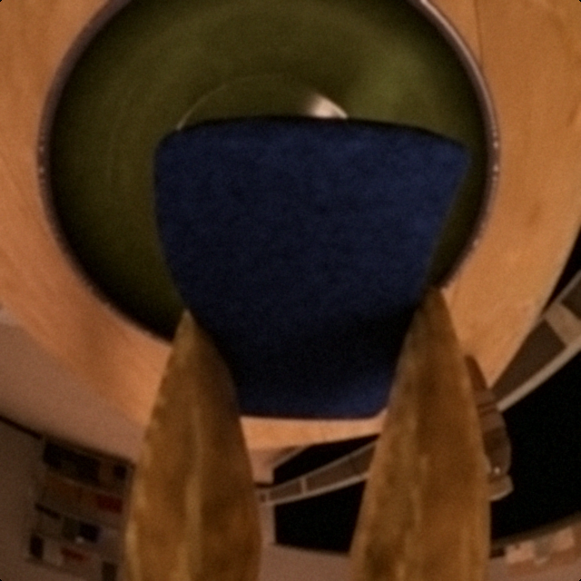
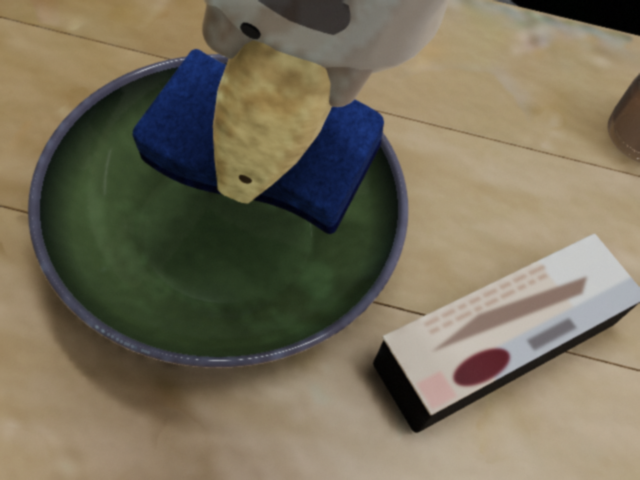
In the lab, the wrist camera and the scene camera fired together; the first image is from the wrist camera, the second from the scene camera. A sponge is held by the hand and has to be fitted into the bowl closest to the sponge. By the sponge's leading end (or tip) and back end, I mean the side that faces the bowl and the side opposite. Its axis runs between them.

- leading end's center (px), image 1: [309, 291]
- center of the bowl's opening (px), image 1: [264, 219]
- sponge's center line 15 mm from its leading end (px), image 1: [310, 322]
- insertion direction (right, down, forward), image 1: [-0.05, -0.68, 0.73]
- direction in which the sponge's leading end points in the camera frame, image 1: [0.04, -0.63, 0.77]
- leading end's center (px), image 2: [261, 149]
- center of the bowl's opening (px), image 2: [224, 187]
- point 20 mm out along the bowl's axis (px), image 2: [224, 165]
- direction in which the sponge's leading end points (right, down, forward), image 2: [-0.01, 0.47, 0.88]
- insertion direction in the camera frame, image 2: [-0.10, 0.51, 0.85]
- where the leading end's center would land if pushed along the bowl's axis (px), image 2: [260, 178]
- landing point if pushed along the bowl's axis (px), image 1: [303, 248]
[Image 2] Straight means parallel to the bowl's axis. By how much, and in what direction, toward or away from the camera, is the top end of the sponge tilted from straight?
3° toward the camera
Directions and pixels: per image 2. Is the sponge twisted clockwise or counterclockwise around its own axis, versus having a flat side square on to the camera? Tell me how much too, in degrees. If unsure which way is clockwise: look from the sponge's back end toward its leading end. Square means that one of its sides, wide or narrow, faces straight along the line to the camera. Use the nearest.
clockwise, 29°
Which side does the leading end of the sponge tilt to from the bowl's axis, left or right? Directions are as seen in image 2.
right
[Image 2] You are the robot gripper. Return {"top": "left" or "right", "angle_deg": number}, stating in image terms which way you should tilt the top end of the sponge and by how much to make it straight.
{"top": "right", "angle_deg": 6}
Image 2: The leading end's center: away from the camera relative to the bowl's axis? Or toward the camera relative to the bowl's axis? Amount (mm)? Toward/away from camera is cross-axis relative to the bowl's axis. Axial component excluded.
away, 7 mm
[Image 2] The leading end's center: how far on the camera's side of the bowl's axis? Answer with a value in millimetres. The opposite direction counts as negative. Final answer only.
-7
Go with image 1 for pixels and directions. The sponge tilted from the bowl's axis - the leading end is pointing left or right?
right
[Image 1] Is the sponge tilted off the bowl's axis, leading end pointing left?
no
